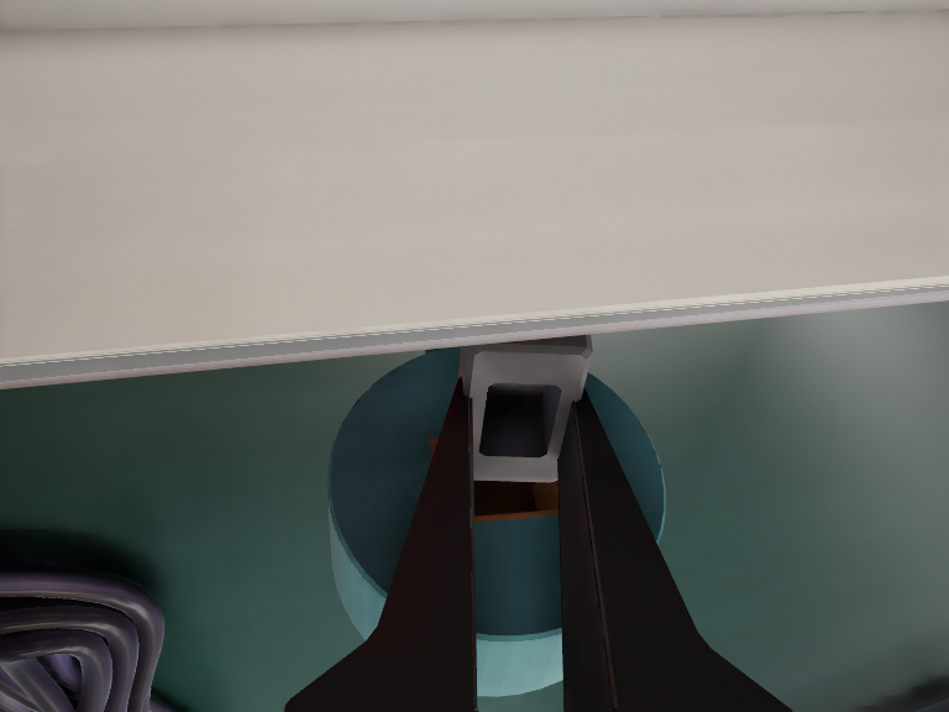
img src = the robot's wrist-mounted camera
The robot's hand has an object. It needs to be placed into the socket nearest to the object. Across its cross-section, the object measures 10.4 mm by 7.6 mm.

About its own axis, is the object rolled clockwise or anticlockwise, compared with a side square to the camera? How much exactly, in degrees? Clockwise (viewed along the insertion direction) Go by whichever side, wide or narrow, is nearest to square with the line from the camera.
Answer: 10 degrees anticlockwise
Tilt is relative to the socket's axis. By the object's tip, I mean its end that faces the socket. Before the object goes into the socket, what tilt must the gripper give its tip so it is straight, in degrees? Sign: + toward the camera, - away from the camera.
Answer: -4°
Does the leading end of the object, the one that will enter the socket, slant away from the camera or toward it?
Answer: toward
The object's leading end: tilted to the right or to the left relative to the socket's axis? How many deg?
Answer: 1 degree right
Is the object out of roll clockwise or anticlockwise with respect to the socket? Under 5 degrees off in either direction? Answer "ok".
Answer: Clockwise
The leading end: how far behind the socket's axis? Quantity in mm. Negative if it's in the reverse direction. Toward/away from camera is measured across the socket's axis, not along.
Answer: -2
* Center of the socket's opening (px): [498, 475]
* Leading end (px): [505, 452]
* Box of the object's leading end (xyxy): [453, 420, 560, 485]
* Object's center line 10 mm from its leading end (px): [517, 387]
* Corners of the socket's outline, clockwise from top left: [437, 442], [546, 434], [562, 509], [448, 518]
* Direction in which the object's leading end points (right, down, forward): [-0.08, 0.66, 0.75]
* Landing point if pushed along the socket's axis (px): [497, 490]
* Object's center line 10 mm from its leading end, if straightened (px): [517, 394]
